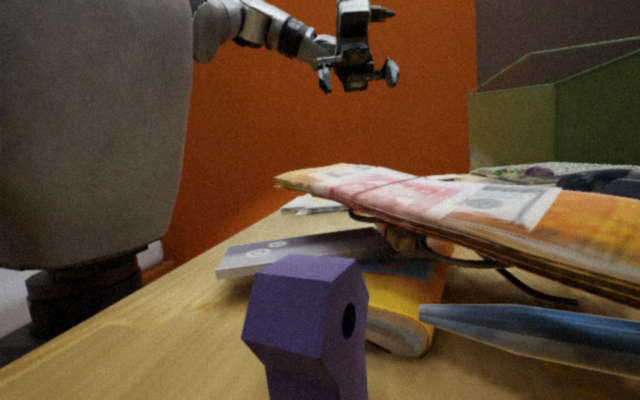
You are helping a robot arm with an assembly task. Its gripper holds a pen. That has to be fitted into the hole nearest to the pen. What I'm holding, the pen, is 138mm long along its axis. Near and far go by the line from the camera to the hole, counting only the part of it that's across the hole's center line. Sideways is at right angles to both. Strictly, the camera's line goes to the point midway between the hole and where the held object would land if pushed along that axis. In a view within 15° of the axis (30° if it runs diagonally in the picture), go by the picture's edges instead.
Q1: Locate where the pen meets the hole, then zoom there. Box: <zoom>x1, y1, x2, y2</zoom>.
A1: <zoom>290, 70, 620, 400</zoom>
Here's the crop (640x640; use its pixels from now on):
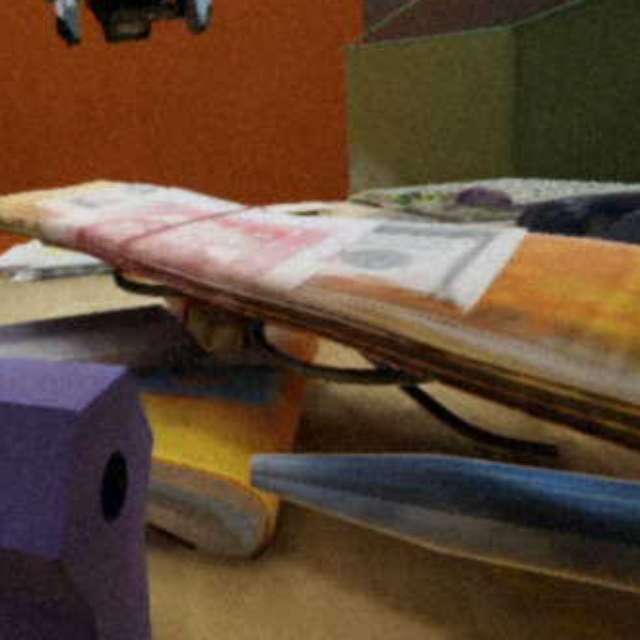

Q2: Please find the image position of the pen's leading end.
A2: (251, 470)

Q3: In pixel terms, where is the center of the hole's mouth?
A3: (114, 486)

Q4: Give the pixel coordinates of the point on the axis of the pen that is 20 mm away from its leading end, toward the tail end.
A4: (442, 500)

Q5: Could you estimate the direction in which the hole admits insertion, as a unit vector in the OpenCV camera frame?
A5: [-0.88, 0.02, 0.48]

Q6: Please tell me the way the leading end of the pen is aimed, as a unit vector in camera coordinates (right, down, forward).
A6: [-0.88, 0.01, 0.47]

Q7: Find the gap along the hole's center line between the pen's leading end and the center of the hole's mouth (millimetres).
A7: 17.4

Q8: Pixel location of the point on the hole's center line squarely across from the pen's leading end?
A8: (247, 510)

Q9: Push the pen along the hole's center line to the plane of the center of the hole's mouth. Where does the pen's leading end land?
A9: (122, 451)

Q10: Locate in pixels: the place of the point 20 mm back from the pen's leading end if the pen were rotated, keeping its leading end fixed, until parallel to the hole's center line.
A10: (442, 499)

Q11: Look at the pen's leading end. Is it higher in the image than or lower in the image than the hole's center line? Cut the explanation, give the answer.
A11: Higher

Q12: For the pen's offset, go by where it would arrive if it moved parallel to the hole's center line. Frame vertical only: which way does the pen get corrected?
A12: Toward the bottom

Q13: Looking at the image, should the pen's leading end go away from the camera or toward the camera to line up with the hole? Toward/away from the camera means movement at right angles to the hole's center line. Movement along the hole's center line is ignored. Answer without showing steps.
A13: Toward

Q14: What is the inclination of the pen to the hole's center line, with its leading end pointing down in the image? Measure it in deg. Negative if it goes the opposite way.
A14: -0.3
